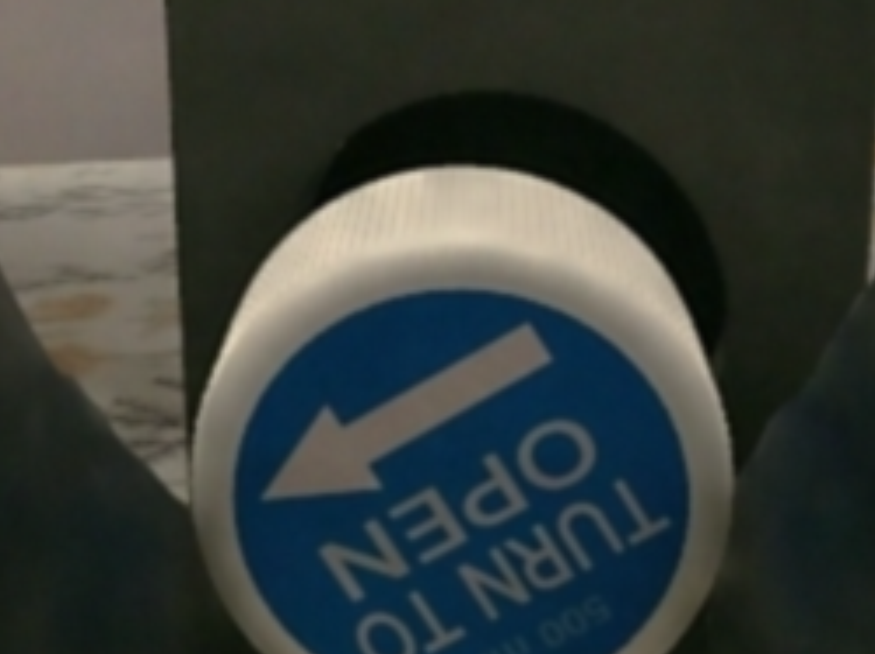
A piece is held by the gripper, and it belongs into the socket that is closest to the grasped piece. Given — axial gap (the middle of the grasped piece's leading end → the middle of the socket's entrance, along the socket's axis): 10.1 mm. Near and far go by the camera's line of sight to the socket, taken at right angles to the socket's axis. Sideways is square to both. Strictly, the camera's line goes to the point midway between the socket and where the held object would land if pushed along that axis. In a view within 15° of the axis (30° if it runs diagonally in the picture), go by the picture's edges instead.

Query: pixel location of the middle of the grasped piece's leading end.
[461, 396]

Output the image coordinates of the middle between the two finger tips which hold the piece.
[462, 450]

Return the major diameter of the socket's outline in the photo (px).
460 px

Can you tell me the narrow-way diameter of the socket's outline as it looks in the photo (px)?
424 px

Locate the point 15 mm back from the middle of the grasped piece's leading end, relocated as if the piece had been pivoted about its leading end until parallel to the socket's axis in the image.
[413, 503]

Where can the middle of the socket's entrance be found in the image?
[492, 315]

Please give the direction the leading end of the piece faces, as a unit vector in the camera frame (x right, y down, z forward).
[0.04, -0.25, 0.97]

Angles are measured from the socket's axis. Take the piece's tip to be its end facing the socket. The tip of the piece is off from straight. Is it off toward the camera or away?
away

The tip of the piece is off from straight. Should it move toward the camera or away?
toward

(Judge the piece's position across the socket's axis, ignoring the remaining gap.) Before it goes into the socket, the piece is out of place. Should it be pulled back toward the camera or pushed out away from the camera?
Pulled back

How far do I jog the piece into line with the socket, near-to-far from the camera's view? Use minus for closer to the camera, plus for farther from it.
-1.8 mm

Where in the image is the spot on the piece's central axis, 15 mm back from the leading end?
[460, 501]

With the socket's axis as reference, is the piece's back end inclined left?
no
